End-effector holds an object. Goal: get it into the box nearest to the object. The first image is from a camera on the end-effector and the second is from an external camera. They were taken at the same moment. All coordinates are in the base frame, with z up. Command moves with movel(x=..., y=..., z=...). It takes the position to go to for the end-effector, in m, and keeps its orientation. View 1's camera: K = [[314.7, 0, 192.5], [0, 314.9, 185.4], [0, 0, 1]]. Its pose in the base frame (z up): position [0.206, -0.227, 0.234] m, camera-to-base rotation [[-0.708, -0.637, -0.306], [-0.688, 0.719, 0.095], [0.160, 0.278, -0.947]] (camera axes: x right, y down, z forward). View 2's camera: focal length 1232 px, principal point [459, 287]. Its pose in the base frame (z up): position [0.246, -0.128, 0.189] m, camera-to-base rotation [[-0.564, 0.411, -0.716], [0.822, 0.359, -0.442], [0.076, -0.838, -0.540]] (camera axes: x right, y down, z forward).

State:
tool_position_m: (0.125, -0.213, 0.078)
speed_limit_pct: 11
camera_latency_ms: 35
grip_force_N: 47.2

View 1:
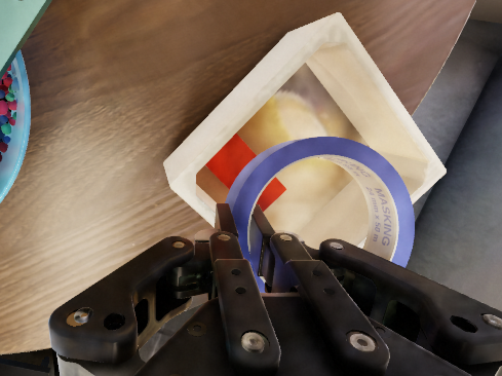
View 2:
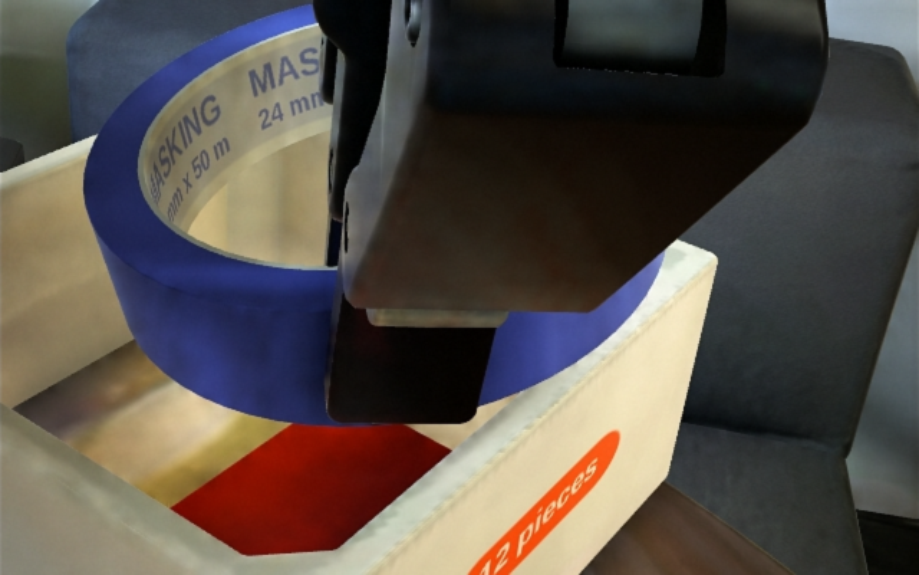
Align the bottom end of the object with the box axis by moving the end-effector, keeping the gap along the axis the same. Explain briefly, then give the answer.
Now at (0.125, -0.213, 0.078)
Move by (0.005, -0.026, 0.000)
x: 0.125 + 0.005 = 0.130
y: -0.213 - 0.026 = -0.239
z: 0.078 + 0.000 = 0.078
So: movel(x=0.130, y=-0.239, z=0.078)
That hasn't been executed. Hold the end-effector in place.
movel(x=0.125, y=-0.213, z=0.078)
